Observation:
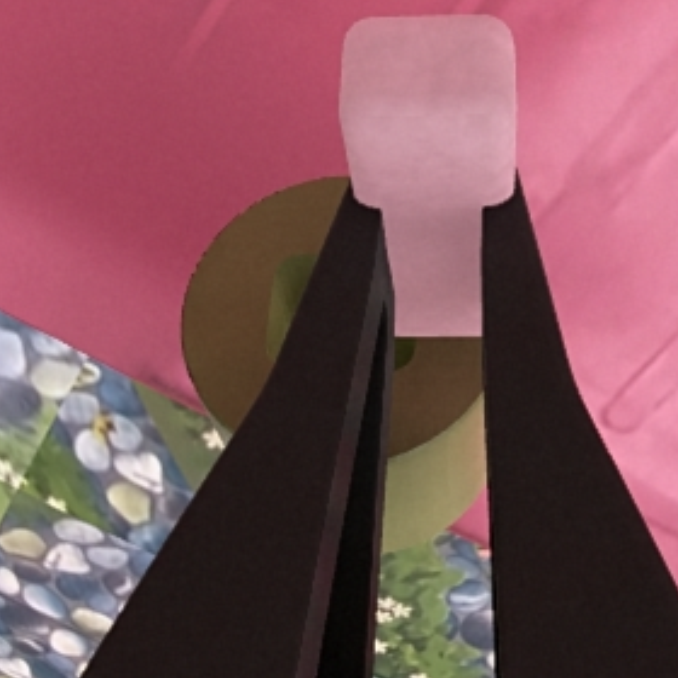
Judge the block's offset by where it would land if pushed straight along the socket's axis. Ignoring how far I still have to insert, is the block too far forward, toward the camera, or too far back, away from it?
It's too far forward.
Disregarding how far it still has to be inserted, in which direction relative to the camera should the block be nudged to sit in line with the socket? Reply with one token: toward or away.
away
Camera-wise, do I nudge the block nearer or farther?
farther
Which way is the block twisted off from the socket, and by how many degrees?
Counterclockwise, 2.4°
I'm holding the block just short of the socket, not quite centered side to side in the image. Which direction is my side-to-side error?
Rightward.
